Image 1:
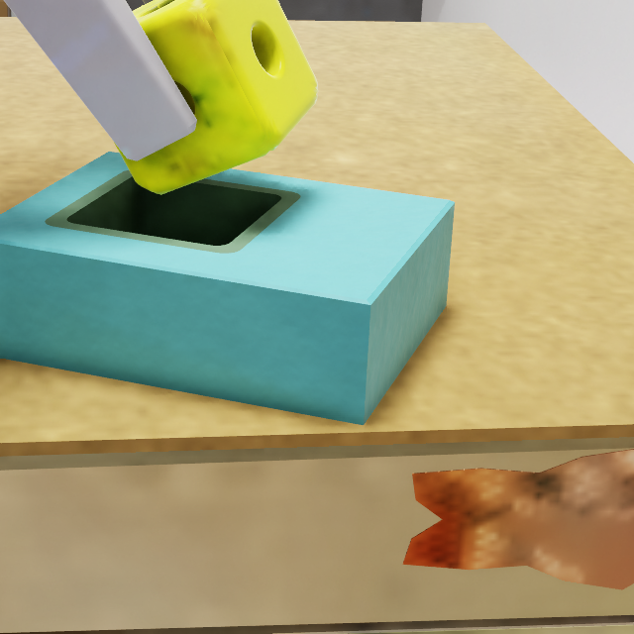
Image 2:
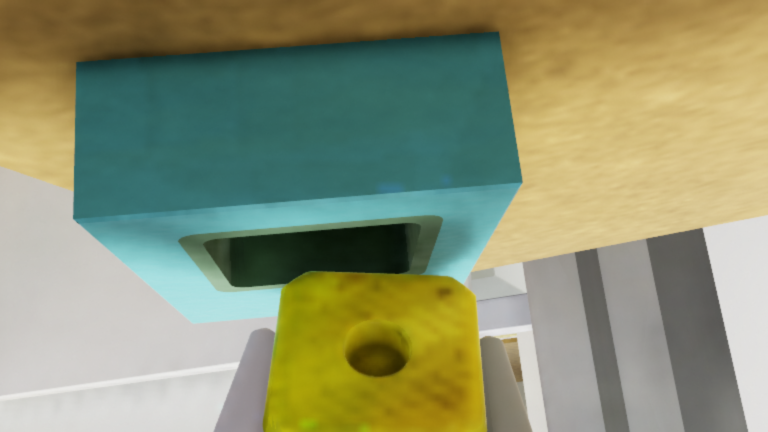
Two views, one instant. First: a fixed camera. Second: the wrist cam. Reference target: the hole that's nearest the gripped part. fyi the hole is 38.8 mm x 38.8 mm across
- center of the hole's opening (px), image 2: (317, 258)
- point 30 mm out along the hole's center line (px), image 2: (329, 414)
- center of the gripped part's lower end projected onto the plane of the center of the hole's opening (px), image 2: (371, 266)
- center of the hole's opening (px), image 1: (177, 208)
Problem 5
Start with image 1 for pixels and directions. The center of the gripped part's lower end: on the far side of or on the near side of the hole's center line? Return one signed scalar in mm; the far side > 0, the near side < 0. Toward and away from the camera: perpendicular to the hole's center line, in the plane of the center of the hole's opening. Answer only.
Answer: 6.2
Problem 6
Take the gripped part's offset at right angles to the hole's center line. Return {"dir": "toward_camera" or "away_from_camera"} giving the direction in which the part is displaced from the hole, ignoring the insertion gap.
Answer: {"dir": "away_from_camera"}
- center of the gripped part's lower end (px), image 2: (377, 325)
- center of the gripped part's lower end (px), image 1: (237, 148)
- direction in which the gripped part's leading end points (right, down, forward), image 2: [0.02, -0.71, 0.71]
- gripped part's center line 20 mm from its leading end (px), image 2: (374, 411)
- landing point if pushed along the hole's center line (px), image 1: (236, 200)
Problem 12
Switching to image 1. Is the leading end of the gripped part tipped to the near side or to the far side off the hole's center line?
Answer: near side
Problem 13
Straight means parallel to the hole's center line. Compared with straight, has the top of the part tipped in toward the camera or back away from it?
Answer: It has tipped 4.3 degrees back away from the camera.
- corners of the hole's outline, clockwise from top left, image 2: (199, 240), (422, 221), (408, 273), (233, 288)
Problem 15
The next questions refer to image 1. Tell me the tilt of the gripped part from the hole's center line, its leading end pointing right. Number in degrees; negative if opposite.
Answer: 28.1
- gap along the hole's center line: 12.6 mm
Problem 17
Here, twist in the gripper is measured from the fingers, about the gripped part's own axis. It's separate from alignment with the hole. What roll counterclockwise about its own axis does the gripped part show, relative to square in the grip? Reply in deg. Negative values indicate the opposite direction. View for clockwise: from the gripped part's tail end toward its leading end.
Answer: 0.7
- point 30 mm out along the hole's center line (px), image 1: (178, 79)
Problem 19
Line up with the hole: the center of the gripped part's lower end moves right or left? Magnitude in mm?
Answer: left, 13.6 mm
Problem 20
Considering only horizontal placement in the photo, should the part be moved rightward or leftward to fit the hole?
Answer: It should be moved leftward.
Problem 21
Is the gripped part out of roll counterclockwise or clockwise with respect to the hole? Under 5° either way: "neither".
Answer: neither
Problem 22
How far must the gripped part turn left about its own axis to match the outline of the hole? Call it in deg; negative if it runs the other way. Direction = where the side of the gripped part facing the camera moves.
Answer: -1.0
